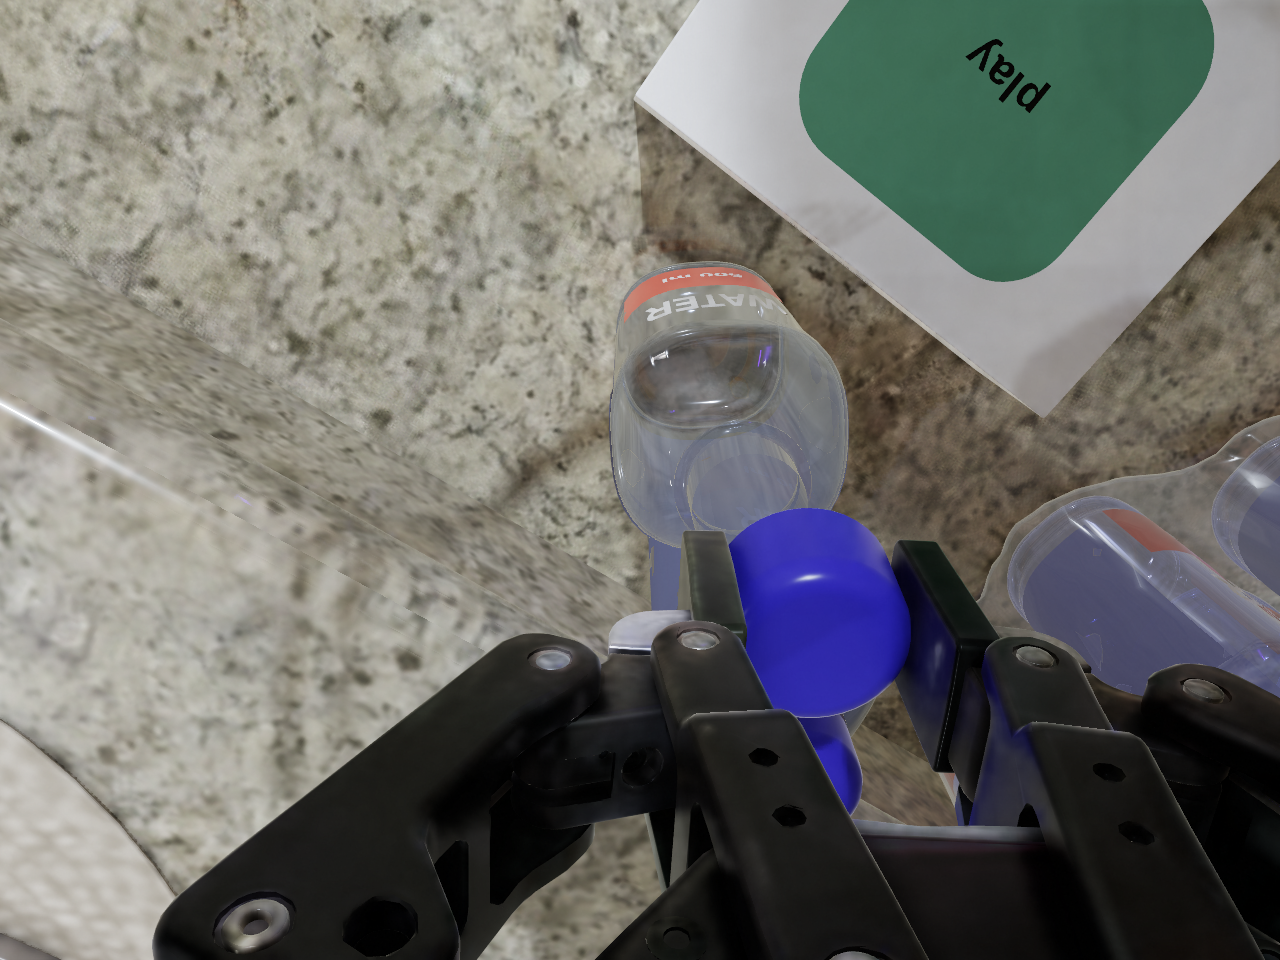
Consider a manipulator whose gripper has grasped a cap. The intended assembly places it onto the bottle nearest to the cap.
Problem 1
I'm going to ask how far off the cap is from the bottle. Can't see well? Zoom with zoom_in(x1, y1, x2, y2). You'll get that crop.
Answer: zoom_in(560, 350, 980, 770)
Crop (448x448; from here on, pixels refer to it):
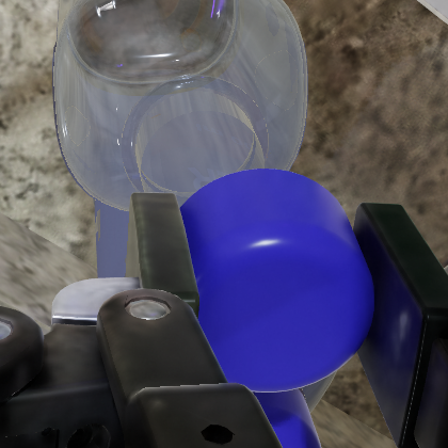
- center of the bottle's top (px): [202, 170]
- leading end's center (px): [257, 250]
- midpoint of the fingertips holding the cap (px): [257, 249]
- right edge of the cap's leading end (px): [349, 223]
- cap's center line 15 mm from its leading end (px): [271, 304]
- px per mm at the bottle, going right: 5.0
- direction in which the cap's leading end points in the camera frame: [0.01, -0.45, 0.89]
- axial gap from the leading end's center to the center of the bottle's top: 41.6 mm
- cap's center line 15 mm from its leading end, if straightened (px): [273, 294]
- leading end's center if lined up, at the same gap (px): [231, 265]
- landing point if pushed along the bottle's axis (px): [223, 157]
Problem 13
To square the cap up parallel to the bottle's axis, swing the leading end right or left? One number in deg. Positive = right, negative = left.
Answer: -3
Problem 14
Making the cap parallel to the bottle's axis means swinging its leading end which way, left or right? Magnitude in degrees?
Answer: 3° left
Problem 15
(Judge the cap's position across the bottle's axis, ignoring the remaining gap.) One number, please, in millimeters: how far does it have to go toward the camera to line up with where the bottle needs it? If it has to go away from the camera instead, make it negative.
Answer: -1.2 mm
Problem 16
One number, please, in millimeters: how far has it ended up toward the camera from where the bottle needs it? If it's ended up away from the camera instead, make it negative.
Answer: +1.2 mm
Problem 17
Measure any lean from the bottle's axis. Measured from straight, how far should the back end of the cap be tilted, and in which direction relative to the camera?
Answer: 6°, toward the camera
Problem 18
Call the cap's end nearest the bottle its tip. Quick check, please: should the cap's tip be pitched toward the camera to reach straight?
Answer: No
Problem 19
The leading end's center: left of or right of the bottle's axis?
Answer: right
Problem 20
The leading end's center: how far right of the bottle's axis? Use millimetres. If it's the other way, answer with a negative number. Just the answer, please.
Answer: +4.8
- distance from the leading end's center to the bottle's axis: 4.9 mm
